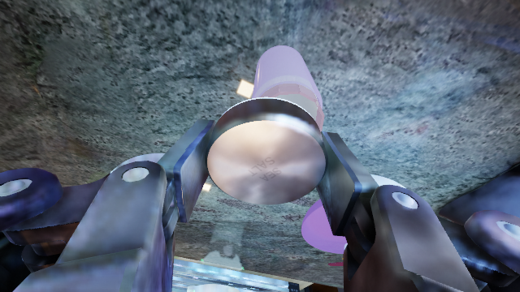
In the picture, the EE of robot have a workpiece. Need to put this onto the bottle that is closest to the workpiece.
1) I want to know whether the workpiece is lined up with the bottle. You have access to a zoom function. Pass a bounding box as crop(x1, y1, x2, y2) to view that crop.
crop(130, 30, 350, 250)
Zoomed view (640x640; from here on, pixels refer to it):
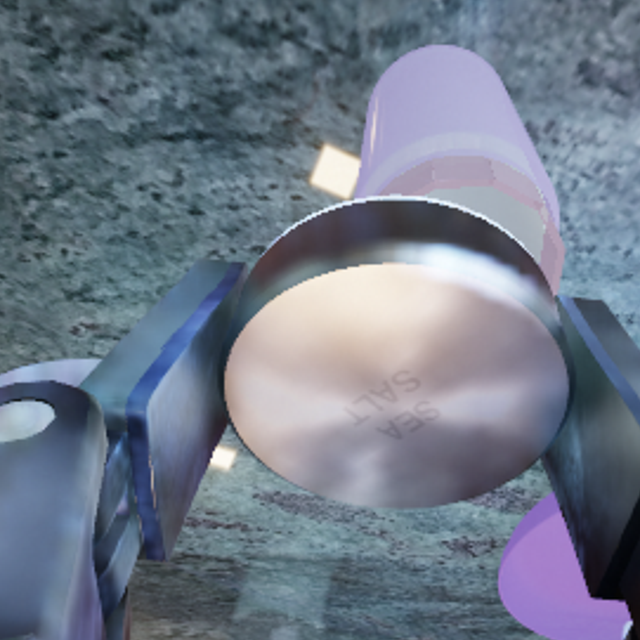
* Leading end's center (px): [395, 339]
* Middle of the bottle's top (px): [459, 274]
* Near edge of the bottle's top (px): [456, 177]
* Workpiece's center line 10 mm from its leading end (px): [394, 387]
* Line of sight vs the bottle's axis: 33°
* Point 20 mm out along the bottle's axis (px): [469, 343]
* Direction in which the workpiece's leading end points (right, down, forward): [0.03, -0.63, 0.78]
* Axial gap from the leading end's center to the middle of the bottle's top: 26.9 mm
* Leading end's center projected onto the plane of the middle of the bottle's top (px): [396, 245]
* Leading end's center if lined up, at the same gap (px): [473, 372]
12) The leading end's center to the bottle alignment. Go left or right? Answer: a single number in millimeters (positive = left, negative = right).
-11.1
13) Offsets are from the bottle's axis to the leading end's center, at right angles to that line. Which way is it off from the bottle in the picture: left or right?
Left
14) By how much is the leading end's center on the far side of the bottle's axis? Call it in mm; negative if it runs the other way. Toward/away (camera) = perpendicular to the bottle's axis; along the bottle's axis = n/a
-7.4
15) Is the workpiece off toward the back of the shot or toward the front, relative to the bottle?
Toward the front
